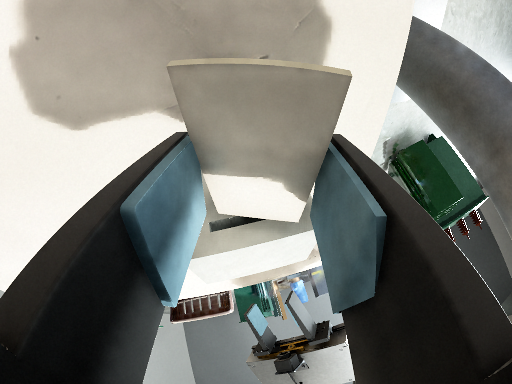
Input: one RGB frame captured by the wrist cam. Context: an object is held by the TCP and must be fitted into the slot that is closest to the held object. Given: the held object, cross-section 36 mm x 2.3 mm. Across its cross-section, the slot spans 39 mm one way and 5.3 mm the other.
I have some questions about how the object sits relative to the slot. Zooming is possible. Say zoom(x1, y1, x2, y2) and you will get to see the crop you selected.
zoom(140, 40, 410, 310)
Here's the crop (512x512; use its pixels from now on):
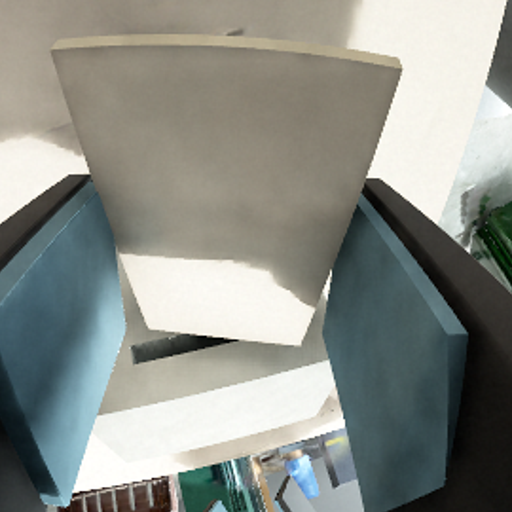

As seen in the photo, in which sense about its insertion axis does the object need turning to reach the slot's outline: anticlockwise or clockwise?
anticlockwise

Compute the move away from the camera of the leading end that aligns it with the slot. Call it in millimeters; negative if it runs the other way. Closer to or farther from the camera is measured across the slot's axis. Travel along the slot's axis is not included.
1.4

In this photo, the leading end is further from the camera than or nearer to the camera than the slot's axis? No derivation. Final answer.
Nearer

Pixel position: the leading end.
(223, 333)

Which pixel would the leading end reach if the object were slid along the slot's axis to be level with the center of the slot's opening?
(224, 341)

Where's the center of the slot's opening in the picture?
(208, 337)

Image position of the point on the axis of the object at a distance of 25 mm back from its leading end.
(223, 280)

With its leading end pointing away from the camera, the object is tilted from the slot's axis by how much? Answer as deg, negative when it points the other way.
5

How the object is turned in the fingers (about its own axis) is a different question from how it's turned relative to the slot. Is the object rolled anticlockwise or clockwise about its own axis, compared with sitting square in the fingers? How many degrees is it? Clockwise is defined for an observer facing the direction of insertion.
6° clockwise

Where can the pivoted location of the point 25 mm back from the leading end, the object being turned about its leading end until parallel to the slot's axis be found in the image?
(222, 269)

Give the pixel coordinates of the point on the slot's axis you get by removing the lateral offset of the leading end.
(207, 328)

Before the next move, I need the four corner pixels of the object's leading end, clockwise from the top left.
(150, 320), (300, 336), (299, 345), (148, 328)

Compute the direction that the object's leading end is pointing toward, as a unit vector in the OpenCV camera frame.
[0.01, 0.48, 0.88]

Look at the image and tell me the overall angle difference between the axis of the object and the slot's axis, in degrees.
5
